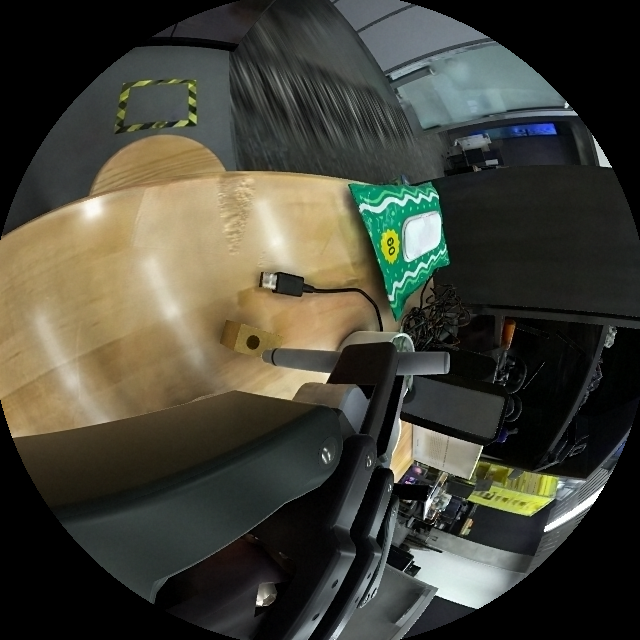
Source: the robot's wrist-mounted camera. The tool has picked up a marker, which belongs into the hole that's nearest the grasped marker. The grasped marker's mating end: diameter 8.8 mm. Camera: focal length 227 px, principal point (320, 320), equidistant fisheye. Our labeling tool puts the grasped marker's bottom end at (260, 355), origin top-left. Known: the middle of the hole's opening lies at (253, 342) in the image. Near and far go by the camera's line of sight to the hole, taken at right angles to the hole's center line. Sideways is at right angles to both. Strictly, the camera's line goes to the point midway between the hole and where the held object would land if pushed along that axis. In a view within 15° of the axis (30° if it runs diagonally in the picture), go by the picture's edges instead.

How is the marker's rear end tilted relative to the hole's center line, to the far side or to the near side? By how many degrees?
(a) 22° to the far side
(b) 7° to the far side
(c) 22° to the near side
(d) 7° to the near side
b
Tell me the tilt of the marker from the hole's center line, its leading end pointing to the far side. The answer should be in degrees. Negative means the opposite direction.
-7
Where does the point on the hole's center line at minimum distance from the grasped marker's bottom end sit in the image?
(258, 344)
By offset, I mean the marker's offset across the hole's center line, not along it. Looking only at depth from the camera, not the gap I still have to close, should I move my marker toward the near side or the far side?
Toward the near side.
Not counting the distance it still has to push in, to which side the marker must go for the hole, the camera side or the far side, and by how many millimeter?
To the camera side, 3.7 mm.
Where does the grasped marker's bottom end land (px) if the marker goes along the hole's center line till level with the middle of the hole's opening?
(254, 353)
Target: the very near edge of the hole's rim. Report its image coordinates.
(246, 339)
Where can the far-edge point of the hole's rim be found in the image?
(259, 345)
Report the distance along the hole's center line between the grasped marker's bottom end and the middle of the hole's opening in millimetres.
8.0 mm
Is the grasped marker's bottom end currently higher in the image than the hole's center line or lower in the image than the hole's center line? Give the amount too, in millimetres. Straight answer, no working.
lower, 5.9 mm
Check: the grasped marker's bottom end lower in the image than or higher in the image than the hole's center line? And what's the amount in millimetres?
lower, 5.9 mm
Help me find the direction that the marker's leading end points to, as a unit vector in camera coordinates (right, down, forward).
[-0.80, 0.06, 0.60]
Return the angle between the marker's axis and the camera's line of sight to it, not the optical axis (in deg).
38°
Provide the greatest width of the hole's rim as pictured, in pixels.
15 px
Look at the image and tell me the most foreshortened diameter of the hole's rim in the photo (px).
13 px
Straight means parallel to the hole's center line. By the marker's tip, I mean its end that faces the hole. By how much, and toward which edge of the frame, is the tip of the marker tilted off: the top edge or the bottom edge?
11° toward the bottom edge
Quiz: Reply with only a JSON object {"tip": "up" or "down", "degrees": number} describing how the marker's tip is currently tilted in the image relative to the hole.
{"tip": "down", "degrees": 11}
